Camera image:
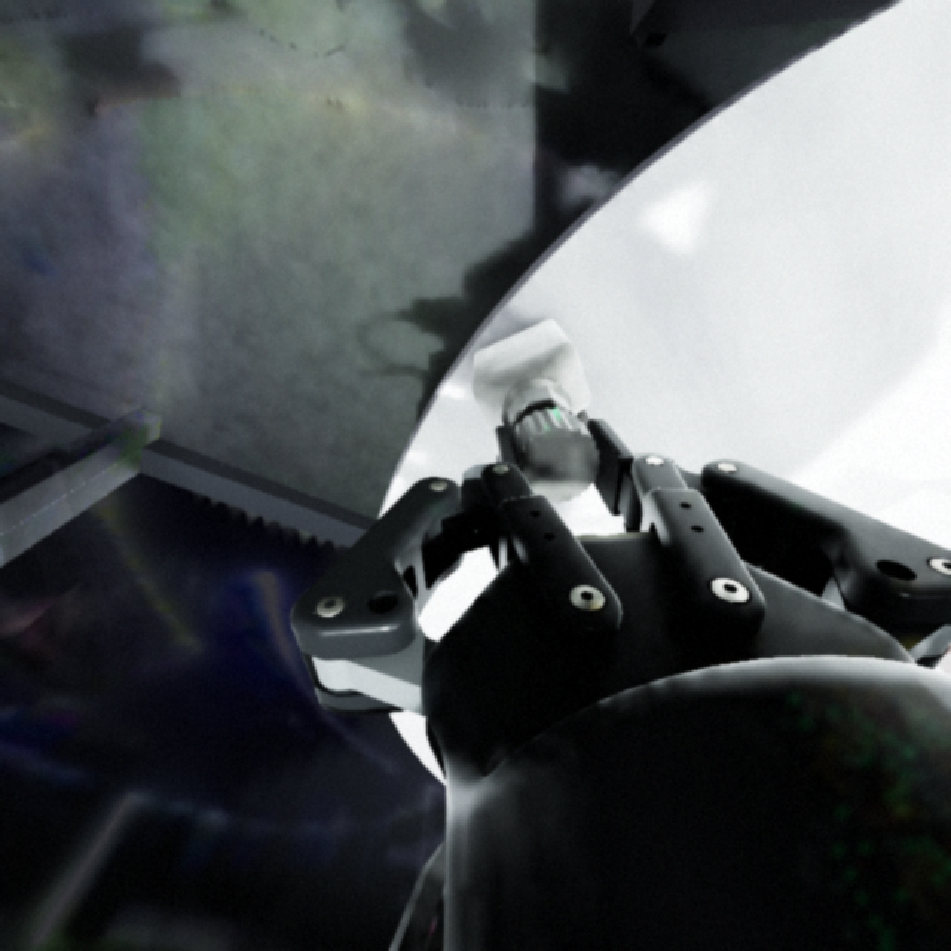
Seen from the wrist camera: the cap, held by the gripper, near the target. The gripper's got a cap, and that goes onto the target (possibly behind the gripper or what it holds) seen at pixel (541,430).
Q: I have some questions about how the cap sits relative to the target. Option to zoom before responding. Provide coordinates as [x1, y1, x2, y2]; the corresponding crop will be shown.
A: [460, 390, 610, 540]
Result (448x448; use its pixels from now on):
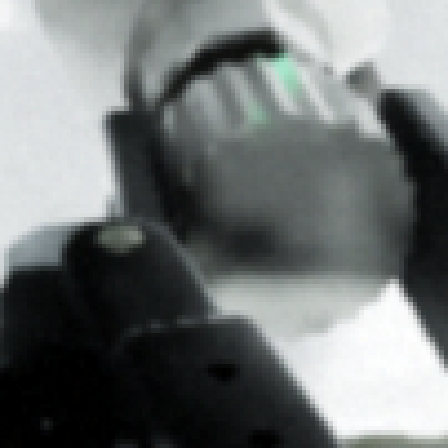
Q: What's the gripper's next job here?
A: Swing the cap's back end 4° left, pivoting on its leading end. Move the cap 4.3 mm towards the camera. Then push it straight on.
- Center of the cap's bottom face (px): (260, 170)
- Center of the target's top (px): (242, 121)
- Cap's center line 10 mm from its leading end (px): (275, 203)
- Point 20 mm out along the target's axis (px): (260, 185)
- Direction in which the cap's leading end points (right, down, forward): [-0.04, -0.48, 0.88]
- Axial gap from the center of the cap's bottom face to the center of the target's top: 7.5 mm
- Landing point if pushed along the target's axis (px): (253, 147)
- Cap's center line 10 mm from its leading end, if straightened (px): (270, 204)
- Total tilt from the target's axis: 4°
